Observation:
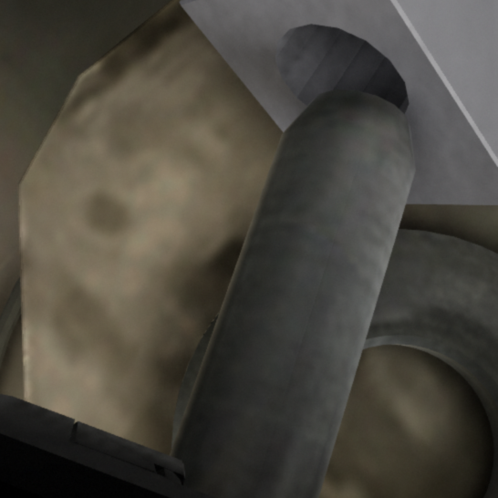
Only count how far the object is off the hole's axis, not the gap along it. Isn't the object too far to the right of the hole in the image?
Yes

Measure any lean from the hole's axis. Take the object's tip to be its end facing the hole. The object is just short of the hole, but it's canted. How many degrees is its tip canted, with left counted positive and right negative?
+13°

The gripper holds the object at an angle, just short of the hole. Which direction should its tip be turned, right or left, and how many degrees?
Right, 13 degrees

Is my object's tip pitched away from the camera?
No.

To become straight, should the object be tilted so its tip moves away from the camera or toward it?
It should be tilted so its tip moves away from the camera.
